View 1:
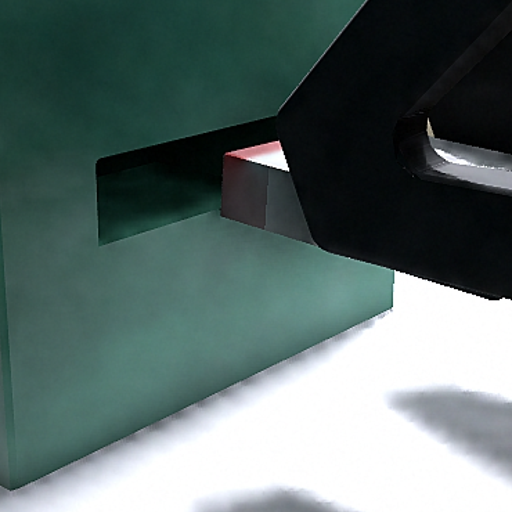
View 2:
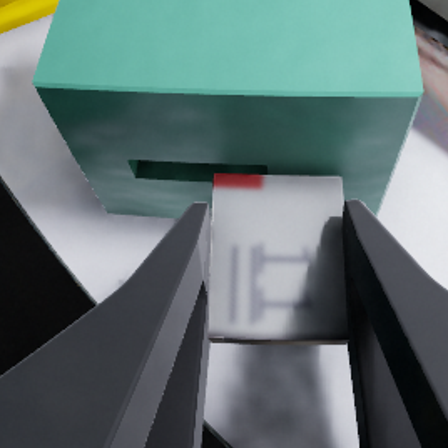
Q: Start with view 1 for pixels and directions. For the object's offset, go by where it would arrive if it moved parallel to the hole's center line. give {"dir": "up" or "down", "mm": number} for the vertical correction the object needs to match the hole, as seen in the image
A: {"dir": "down", "mm": 3.4}
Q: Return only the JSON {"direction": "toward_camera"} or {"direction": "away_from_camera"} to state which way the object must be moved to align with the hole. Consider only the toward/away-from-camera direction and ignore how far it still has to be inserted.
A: {"direction": "toward_camera"}
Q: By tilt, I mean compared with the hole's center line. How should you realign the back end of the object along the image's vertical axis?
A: Tilt it up
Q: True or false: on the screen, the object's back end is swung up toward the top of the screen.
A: False
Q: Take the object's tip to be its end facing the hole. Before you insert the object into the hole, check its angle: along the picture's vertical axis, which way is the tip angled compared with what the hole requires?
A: Up
